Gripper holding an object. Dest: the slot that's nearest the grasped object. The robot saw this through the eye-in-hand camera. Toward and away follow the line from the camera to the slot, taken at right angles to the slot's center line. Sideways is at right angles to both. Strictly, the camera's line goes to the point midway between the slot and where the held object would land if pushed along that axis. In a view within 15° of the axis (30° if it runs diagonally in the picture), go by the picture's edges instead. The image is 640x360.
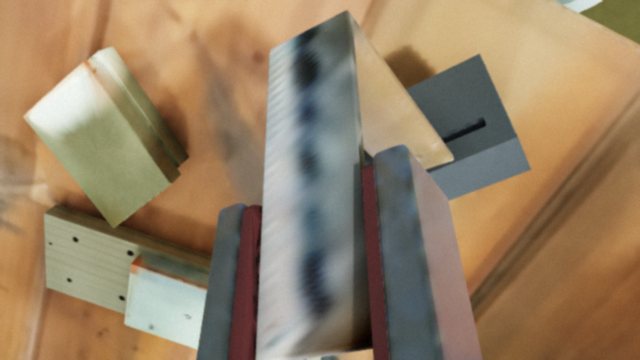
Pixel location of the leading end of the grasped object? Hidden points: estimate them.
(423, 167)
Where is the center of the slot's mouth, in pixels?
(453, 134)
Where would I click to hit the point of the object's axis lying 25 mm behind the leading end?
(387, 124)
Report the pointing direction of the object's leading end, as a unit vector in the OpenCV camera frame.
[0.53, 0.44, 0.73]
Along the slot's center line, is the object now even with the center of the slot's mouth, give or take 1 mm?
No
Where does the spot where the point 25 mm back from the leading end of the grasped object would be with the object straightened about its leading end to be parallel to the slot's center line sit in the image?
(389, 123)
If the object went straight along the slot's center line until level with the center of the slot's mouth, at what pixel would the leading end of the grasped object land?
(429, 176)
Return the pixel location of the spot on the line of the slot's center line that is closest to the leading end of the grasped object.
(447, 124)
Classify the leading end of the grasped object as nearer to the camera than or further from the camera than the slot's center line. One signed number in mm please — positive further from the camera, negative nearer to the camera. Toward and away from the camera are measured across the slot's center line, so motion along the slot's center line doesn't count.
-8.7
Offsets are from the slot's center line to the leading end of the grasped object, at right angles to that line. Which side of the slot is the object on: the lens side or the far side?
the lens side
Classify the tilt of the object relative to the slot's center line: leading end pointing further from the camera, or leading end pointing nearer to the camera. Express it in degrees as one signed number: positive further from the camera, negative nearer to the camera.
-1
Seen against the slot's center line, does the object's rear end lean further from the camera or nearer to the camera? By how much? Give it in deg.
1 degree further
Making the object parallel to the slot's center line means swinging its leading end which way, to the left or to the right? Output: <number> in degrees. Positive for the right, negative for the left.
-1
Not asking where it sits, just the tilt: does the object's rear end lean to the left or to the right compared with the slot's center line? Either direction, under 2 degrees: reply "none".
none
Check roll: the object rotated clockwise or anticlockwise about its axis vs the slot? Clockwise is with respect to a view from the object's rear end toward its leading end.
Clockwise
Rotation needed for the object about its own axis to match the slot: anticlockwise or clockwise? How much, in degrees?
6 degrees anticlockwise
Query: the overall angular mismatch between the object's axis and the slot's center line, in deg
1
